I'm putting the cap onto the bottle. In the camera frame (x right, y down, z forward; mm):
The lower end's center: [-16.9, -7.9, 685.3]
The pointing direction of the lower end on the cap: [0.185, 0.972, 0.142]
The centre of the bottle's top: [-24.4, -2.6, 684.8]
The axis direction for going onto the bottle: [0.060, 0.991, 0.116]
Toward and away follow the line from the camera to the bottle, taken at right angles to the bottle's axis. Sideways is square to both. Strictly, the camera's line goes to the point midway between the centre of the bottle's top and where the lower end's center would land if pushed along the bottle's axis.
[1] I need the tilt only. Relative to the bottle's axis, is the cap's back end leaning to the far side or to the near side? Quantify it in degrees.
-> near side, 1°
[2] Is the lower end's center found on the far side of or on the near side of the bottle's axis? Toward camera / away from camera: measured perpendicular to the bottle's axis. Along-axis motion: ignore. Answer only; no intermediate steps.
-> far side
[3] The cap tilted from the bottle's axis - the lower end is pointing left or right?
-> right
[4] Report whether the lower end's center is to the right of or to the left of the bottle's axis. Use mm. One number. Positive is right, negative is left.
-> 8
